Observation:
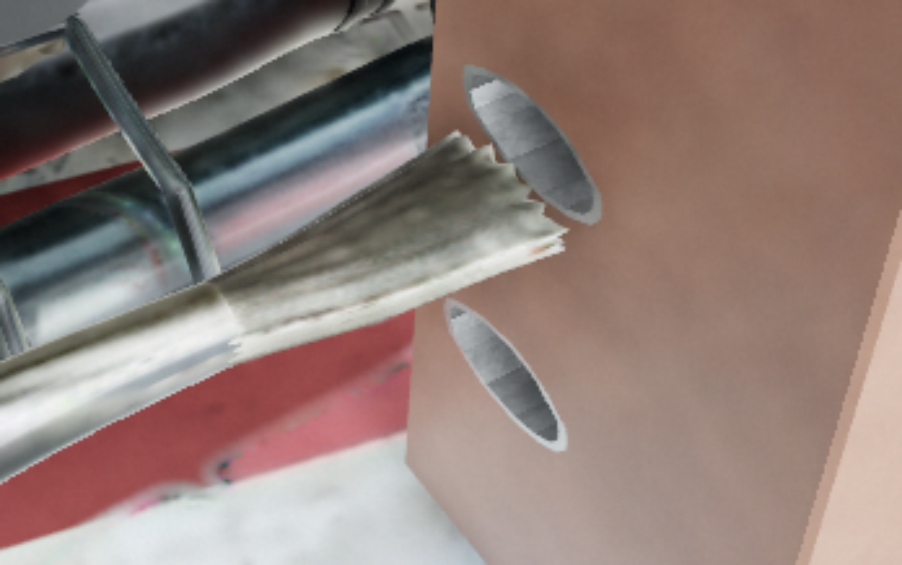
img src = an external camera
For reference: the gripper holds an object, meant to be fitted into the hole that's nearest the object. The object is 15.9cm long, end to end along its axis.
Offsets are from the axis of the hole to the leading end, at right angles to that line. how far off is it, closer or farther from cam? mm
farther, 2 mm

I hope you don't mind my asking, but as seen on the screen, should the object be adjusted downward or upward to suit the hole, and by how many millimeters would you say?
Upward, 3 mm

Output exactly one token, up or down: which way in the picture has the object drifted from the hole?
down
